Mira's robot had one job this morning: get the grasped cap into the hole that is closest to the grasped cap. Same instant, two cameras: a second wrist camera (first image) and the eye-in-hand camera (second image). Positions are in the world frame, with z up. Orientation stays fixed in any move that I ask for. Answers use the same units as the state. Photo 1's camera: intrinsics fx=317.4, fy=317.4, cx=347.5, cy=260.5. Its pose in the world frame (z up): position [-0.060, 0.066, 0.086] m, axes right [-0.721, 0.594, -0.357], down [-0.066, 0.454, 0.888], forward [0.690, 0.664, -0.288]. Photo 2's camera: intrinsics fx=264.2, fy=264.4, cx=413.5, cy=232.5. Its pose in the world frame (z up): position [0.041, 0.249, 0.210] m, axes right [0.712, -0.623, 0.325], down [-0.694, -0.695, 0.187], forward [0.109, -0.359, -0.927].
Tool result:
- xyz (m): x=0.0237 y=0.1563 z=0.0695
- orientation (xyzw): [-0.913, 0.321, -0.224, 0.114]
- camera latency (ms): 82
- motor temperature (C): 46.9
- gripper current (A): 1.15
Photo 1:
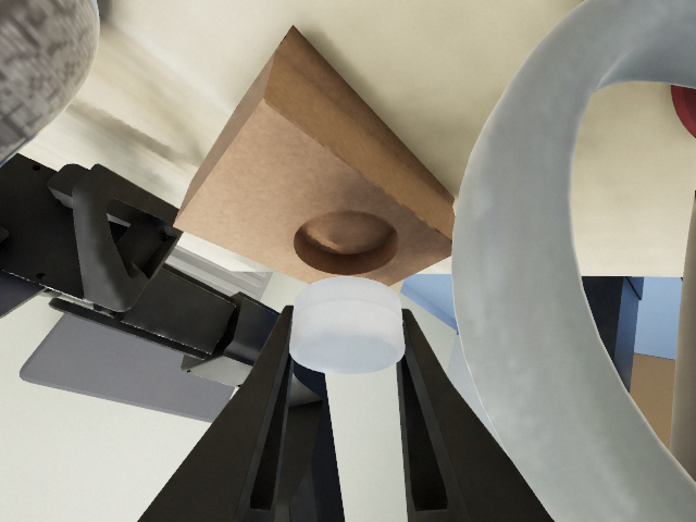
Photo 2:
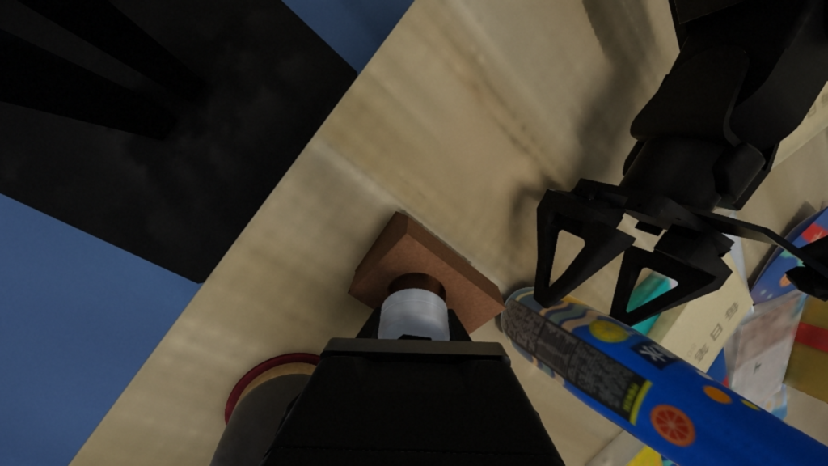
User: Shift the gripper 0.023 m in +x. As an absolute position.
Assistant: x=0.0467 y=0.1563 z=0.0695

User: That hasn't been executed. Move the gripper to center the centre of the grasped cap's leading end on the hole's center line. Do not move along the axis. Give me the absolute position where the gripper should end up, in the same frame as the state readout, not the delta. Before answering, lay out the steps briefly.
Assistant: Now at x=0.0237 y=0.1563 z=0.0695
Move by x=-0.0042 y=-0.0067 z=-0.0021
x: 0.0237 - 0.0042 = 0.0195
y: 0.1563 - 0.0067 = 0.1496
z: 0.0695 - 0.0021 = 0.0674
=> x=0.0195 y=0.1496 z=0.0674

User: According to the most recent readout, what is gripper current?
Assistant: 1.15 A
